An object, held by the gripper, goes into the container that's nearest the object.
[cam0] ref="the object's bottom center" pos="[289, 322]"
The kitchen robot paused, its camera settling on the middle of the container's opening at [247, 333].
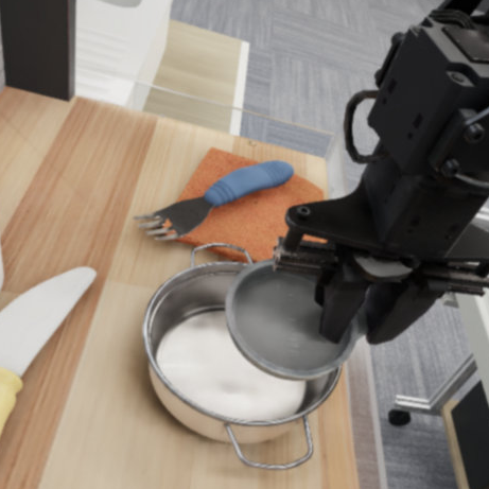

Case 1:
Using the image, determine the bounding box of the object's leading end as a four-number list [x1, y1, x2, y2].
[225, 270, 348, 381]
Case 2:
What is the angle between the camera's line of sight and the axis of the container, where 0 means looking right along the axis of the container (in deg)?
40
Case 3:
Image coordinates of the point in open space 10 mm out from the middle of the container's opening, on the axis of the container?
[252, 320]
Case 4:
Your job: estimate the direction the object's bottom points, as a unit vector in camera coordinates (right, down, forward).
[-0.30, 0.56, 0.77]
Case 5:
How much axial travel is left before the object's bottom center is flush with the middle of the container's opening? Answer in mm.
11.1 mm
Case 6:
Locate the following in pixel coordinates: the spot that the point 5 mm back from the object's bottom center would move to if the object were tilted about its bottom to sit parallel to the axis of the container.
[292, 315]
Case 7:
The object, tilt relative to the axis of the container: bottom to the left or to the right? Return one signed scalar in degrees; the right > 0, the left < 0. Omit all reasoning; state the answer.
-3
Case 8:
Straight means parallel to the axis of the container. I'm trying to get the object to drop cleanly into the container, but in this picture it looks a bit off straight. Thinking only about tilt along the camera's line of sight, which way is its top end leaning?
Toward the camera
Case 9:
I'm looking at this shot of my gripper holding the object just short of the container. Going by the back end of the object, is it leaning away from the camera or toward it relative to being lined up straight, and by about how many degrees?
Toward the camera, 8°
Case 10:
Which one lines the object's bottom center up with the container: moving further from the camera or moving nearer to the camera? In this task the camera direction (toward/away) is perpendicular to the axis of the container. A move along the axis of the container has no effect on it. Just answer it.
nearer
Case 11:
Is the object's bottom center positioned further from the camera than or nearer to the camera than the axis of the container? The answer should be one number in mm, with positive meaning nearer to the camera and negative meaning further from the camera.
-6.3
